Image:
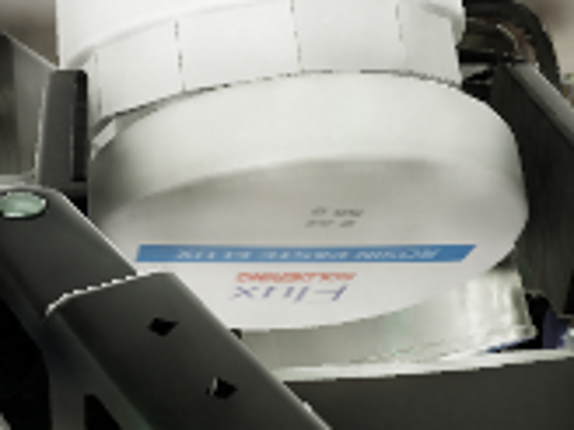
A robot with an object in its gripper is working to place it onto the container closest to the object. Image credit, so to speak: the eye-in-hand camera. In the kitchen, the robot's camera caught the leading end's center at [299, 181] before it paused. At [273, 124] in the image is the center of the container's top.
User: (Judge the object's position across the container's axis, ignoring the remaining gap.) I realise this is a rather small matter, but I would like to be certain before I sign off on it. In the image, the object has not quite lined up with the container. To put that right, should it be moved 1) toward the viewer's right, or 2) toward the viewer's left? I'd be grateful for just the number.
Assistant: 2
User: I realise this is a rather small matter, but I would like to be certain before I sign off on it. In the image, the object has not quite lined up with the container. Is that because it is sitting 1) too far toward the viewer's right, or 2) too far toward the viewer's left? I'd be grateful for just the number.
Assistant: 1
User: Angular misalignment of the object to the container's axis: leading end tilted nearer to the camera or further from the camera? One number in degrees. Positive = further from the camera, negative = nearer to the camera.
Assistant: 16.5
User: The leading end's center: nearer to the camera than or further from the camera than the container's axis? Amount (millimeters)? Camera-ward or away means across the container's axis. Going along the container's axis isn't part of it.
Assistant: Hard to tell from this view: probably between 2.0 mm nearer and 9.0 mm further. I'd look again from closer, or from another side.
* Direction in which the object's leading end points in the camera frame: [-0.04, -0.82, 0.57]
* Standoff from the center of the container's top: 9.0 mm
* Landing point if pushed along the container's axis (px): [291, 122]
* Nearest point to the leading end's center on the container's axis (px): [281, 183]
